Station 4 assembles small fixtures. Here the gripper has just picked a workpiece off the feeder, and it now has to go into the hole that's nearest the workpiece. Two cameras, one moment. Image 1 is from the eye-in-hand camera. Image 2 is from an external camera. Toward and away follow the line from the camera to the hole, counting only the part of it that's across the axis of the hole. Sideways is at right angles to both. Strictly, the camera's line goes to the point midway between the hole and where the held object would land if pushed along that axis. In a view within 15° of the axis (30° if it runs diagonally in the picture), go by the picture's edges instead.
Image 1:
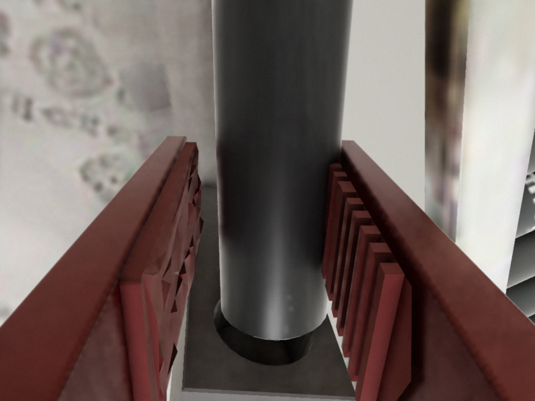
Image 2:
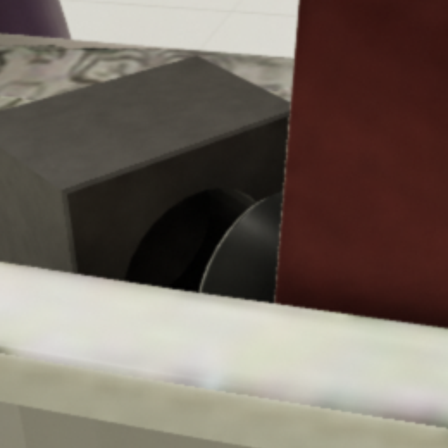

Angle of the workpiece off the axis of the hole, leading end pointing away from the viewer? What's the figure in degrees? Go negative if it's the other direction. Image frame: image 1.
-3

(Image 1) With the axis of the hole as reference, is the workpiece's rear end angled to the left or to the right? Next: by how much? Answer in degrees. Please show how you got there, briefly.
Leading end at (274, 308)
50 mm back along its center line: (281, 69)
If it were straight, that would be at (356, 84)
The difference has a component of 76.7 px to the left
At about 5.89 px/mm, that's 76.7 / 5.89 = 13.0 mm
Its rear end leans asin(13.0 / 50) = 15° that way, so its leading end points to the right
=> left, 15°

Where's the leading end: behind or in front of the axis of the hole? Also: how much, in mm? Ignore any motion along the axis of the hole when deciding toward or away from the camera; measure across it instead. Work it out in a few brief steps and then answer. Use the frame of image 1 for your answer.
Image 1: leading end at (274, 308), hole at (264, 322)
Image 2: leading end at (248, 265), hole at (200, 271)
Let g be the gap along the axis, d the offset away from image 1's camera, and s the offset to the right in image 1
s ≈ 1.2 mm
In image 1 it looks 3.4 mm out along the axis: 0.73 g + 0.68 d - 0.01 s = 3.4
In image 2 it looks -4.1 mm across the axis (down is positive): 0.89 d + 0.46 s = -4.1
Solving: g = 9.5 mm, d = -5.2 mm
=> in front, 5.2 mm
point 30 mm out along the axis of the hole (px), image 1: (301, 218)
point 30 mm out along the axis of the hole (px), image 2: (350, 374)
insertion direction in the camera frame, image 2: [-0.73, -0.41, 0.55]
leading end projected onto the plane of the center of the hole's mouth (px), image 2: (204, 236)
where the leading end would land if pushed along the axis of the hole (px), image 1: (263, 338)
